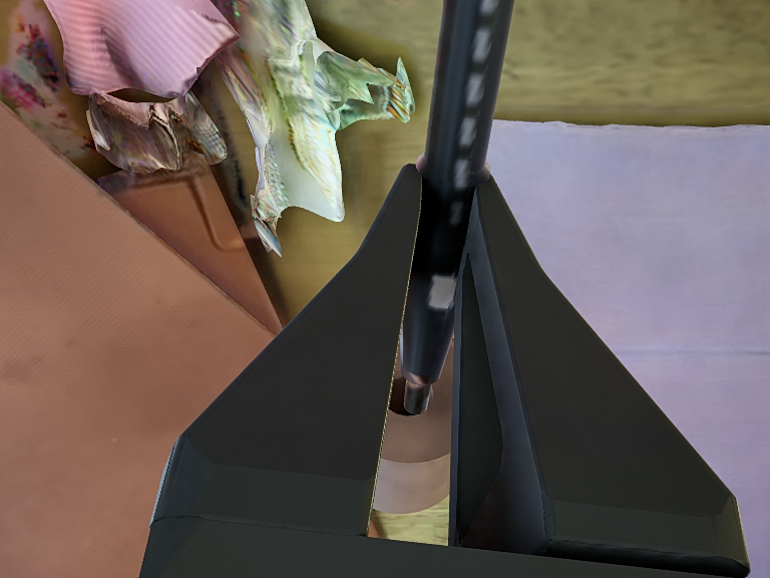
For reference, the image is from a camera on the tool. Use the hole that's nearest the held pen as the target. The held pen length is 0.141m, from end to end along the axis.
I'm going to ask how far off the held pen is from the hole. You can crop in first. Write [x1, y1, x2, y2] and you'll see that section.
[320, 310, 550, 540]
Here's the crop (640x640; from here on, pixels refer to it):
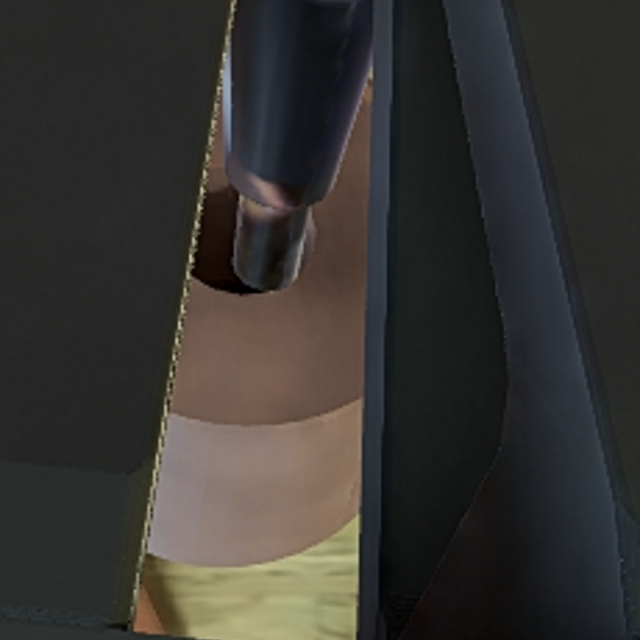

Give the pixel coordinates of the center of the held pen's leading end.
(265, 265)

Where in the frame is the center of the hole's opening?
(240, 229)

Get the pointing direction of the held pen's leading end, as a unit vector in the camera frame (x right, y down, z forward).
[-0.07, 0.76, 0.65]

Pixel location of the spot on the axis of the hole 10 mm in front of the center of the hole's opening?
(249, 166)

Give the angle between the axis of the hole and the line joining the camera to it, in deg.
31

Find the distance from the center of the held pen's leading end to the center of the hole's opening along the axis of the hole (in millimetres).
4.9

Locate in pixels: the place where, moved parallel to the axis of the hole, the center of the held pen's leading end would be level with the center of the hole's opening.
(260, 295)

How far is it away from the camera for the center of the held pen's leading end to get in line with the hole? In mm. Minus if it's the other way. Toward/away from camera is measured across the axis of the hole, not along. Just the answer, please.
6.1

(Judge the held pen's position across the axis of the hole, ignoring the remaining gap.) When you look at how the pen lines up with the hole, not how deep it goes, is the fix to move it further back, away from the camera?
Yes

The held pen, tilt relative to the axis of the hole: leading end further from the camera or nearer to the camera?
Nearer

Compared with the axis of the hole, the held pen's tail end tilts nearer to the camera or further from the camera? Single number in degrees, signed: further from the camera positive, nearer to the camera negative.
10
